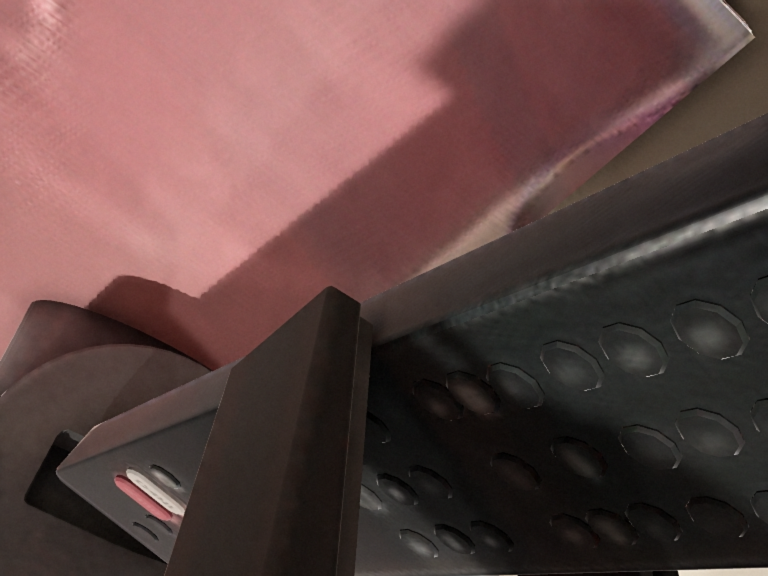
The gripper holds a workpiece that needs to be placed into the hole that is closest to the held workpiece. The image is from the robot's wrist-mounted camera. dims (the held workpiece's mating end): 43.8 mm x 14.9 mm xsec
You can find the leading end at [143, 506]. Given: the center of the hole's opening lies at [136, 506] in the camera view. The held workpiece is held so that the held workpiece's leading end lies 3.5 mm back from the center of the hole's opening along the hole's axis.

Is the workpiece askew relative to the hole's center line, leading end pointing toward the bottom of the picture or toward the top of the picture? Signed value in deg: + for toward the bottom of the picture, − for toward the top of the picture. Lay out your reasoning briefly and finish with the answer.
Leading end at [143, 506]
50 mm back along its center line: [244, 484]
If it were straight, that would be at [242, 473]
The difference has a component of 11.1 px toward the bottom of the picture
At about 5.38 px/mm, that's 11.1 / 5.38 = 2.1 mm
Its rear end leans asin(2.1 / 50) = 2° that way, so its leading end points toward the top of the picture
=> -2
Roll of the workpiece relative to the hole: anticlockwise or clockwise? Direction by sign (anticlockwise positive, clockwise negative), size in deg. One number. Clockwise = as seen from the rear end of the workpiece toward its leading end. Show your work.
Across its leading end, its midline runs from [74, 451] to [208, 557]
Matched to the hole, that would run from [62, 469] to [217, 539]
So it's rolled about 13° clockwise
=> -13
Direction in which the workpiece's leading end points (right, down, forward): [-0.60, 0.28, 0.75]
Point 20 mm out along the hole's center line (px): [169, 494]
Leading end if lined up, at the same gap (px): [141, 504]
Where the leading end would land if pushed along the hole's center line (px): [137, 507]
